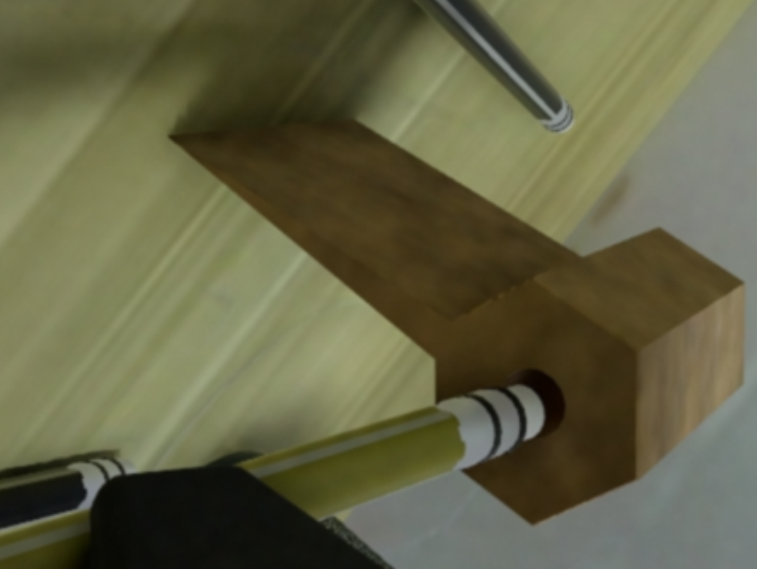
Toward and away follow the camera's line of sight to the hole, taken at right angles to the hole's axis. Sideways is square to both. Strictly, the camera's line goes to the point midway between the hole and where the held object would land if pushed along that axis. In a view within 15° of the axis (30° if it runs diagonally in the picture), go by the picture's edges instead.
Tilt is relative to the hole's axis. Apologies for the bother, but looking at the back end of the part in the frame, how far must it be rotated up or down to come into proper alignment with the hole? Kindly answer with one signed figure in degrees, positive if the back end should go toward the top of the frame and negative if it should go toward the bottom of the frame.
-8°

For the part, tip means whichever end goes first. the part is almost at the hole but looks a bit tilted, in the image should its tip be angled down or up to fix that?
its tip should be angled up.

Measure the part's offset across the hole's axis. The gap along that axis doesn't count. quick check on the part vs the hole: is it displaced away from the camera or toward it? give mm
away from the camera, 1.1 mm

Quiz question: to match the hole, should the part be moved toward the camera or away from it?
Toward it

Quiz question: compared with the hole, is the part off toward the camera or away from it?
Away from it

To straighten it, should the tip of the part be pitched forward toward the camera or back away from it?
The tip should be pitched back away from the camera.

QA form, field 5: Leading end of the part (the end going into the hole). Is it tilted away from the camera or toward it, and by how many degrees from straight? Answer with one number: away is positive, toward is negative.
-9°
